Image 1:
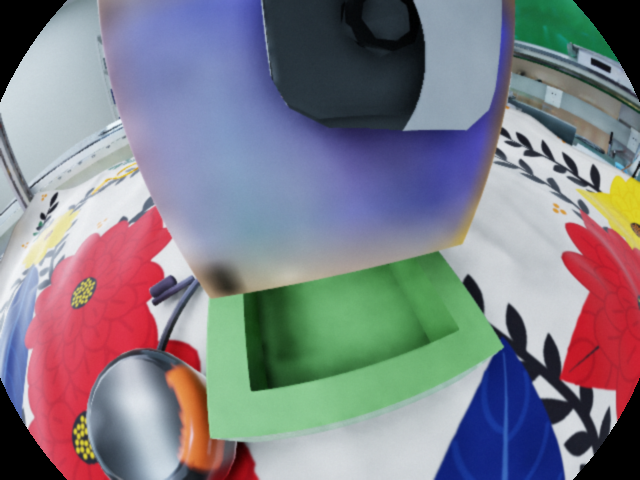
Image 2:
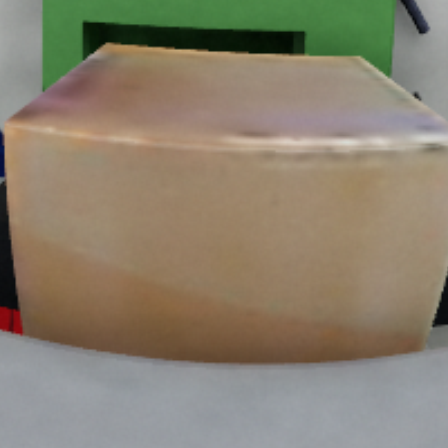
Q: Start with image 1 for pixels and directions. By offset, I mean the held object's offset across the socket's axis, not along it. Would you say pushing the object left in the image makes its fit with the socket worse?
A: Yes
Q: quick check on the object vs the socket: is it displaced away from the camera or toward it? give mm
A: away from the camera, 10 mm
